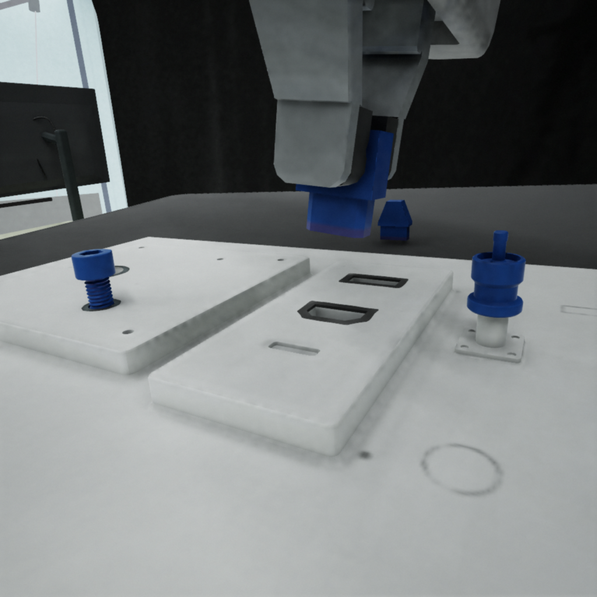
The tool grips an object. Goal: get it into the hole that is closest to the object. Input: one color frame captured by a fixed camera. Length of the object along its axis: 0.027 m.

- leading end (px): [336, 232]
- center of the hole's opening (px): [334, 312]
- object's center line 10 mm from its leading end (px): [340, 195]
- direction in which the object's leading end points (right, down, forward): [-0.08, 0.94, 0.32]
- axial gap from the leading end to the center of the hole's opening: 27 mm
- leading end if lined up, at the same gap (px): [332, 226]
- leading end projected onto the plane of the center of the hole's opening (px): [338, 323]
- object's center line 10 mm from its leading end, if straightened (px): [335, 195]
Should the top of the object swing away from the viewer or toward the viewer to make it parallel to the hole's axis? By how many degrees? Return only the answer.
0.5 deg toward
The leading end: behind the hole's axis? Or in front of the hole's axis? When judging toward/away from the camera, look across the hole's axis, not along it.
in front
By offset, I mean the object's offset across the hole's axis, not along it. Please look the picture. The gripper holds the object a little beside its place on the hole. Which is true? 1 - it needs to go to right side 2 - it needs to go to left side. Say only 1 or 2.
2
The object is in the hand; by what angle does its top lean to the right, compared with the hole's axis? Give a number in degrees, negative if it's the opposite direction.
7.2
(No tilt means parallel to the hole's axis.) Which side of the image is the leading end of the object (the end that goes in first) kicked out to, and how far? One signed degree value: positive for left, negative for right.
7.2°
